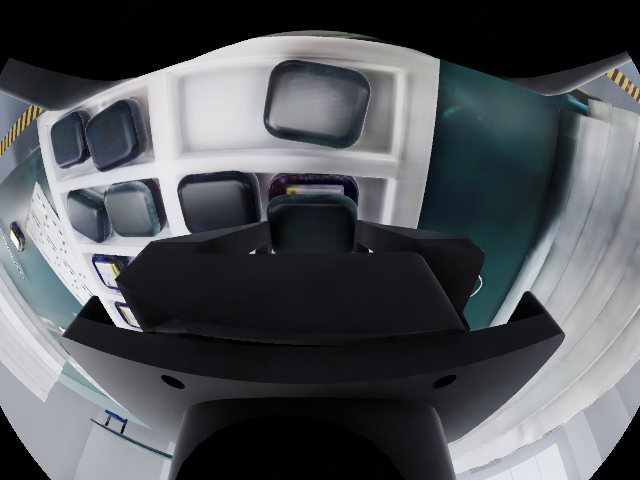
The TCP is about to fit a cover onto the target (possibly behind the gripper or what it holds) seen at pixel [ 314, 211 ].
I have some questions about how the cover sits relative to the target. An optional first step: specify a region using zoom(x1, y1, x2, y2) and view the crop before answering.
zoom(260, 160, 380, 280)
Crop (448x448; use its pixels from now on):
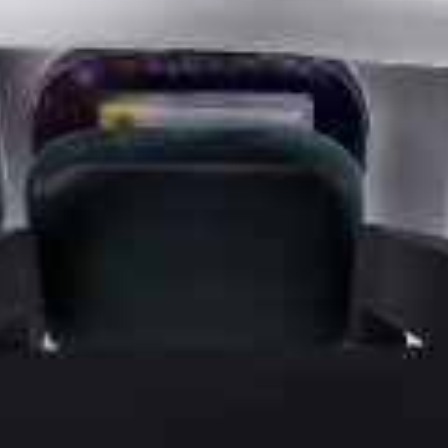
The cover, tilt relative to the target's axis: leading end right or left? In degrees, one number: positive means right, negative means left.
1
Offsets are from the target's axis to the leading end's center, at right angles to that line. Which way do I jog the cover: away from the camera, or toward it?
toward
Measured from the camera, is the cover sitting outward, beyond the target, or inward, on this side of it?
Outward
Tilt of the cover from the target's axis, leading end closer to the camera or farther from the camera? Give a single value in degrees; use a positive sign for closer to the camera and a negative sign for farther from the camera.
1
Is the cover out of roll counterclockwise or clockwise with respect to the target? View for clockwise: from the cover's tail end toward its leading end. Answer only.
counterclockwise
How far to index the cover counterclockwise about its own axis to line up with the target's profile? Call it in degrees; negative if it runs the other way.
-2
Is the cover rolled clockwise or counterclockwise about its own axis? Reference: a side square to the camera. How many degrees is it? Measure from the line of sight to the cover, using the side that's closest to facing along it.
counterclockwise, 9°
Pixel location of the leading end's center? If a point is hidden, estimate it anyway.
(194, 257)
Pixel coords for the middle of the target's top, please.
(203, 193)
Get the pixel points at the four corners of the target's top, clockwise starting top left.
(93, 99), (315, 103), (304, 280), (102, 276)
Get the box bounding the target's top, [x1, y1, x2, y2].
[93, 99, 315, 280]
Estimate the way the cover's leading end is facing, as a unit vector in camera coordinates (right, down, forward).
[0.04, -0.52, 0.85]
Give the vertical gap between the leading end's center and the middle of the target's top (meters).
0.0028 m
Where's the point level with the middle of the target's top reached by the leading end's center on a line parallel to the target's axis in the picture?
(195, 247)
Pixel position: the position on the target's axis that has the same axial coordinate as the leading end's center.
(202, 201)
